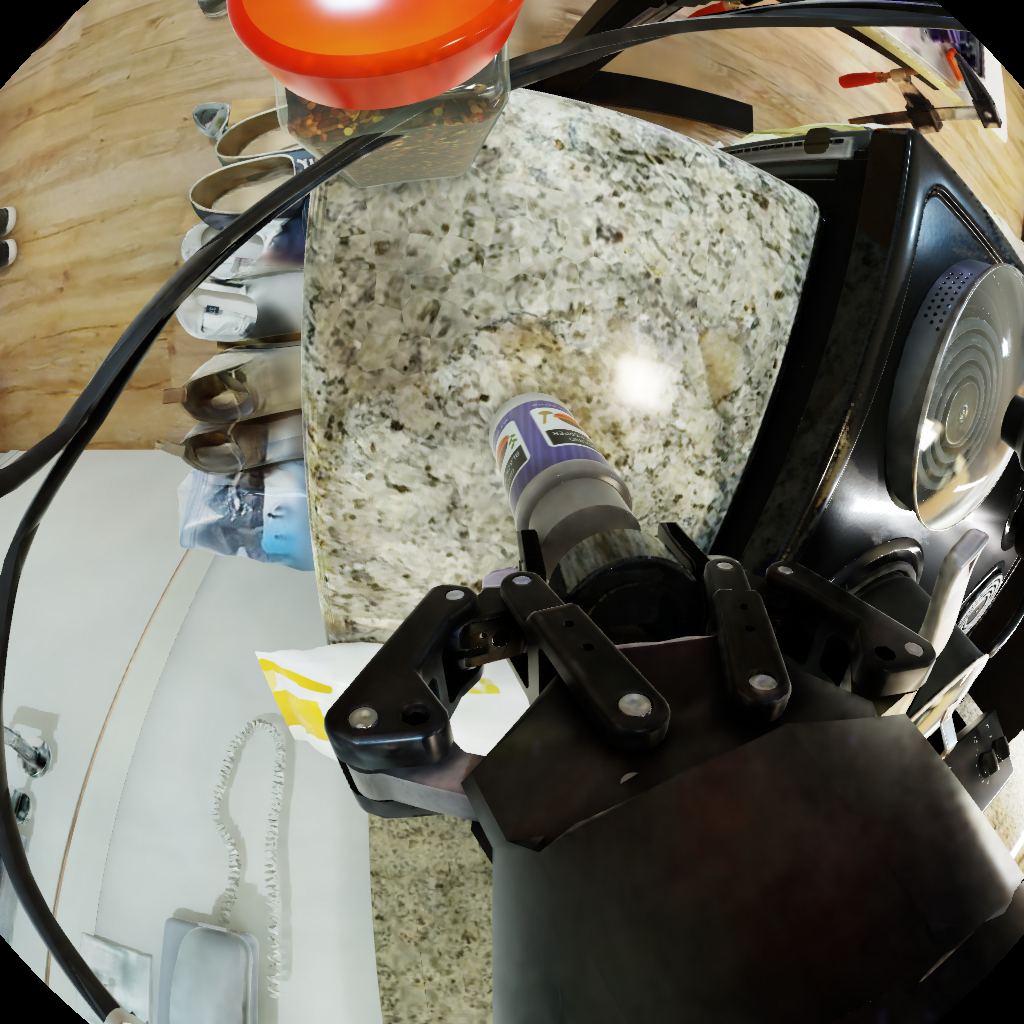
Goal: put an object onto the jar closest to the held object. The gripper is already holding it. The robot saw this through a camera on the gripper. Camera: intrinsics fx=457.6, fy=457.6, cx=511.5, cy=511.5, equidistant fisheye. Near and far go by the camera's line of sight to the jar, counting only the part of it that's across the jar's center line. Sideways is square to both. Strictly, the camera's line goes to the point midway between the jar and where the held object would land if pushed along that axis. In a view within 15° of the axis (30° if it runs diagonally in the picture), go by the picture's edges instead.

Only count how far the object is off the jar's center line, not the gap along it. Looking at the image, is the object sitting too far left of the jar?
No
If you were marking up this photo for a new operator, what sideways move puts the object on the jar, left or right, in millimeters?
Left, 0.6 mm
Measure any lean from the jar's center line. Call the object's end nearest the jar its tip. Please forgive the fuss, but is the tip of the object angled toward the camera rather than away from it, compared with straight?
No
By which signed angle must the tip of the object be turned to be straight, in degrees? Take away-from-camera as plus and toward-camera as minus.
-17°
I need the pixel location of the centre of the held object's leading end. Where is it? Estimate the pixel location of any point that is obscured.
(615,594)
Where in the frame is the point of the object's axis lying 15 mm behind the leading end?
(627,618)
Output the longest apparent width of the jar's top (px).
108
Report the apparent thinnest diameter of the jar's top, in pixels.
79
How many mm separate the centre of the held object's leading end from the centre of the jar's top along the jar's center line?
23.1 mm
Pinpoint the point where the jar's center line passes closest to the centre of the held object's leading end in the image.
(613,595)
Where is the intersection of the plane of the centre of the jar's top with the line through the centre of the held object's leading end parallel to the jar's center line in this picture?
(593,550)
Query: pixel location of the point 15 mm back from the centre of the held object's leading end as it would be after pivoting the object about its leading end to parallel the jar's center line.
(632,628)
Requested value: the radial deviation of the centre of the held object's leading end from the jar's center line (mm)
0.6
